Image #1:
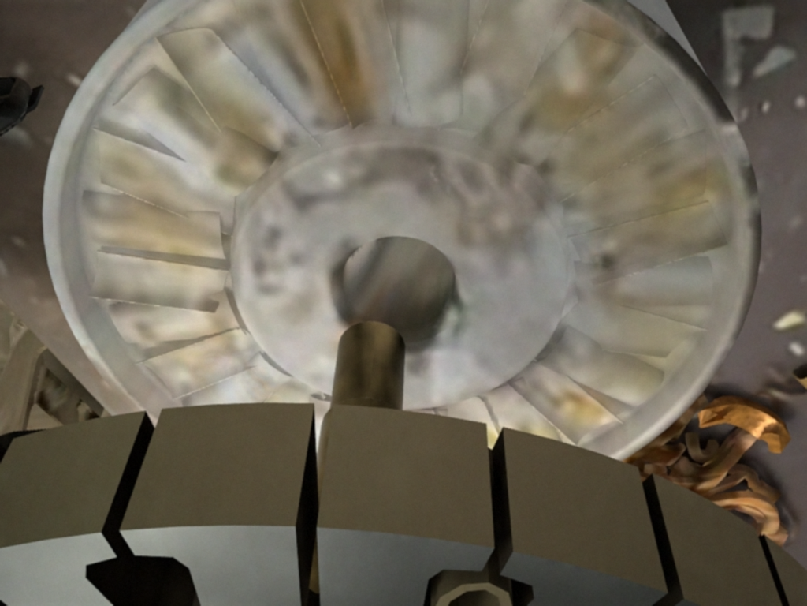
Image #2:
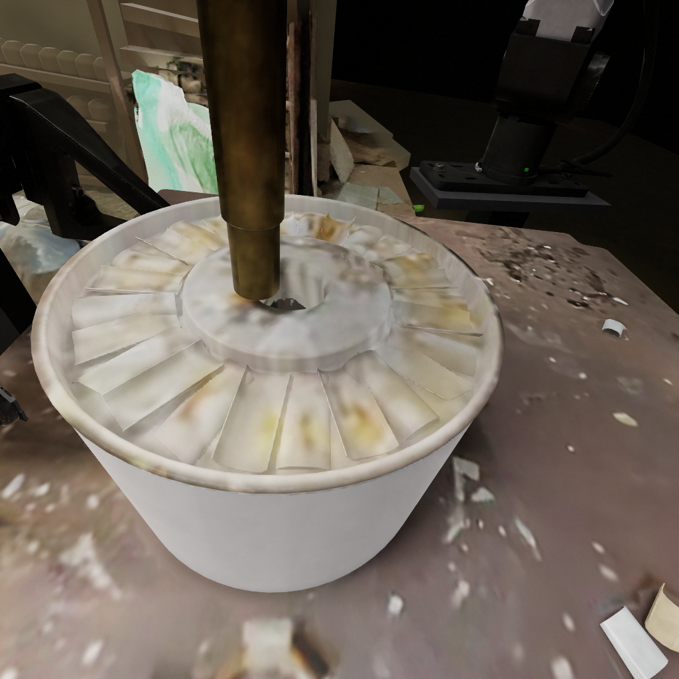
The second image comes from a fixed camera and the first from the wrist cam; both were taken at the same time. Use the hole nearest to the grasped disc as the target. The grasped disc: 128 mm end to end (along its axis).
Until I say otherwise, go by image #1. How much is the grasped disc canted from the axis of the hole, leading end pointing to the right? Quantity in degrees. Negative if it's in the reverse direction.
-1
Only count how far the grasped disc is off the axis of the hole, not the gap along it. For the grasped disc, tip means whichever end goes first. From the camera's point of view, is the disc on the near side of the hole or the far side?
The far side.
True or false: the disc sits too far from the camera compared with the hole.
True
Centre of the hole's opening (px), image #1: [398, 292]
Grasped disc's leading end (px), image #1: [372, 346]
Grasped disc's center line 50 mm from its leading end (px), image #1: [352, 565]
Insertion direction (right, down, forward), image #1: [0.04, -0.62, 0.78]
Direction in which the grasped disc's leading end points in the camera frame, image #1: [0.03, -0.62, 0.78]
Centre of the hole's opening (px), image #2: [291, 283]
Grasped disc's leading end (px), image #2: [256, 286]
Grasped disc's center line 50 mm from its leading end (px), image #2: [246, 75]
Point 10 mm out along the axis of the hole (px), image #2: [291, 255]
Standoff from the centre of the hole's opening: 3.3 mm
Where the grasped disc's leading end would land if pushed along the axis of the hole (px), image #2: [257, 295]
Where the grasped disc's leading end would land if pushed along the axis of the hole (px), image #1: [373, 335]
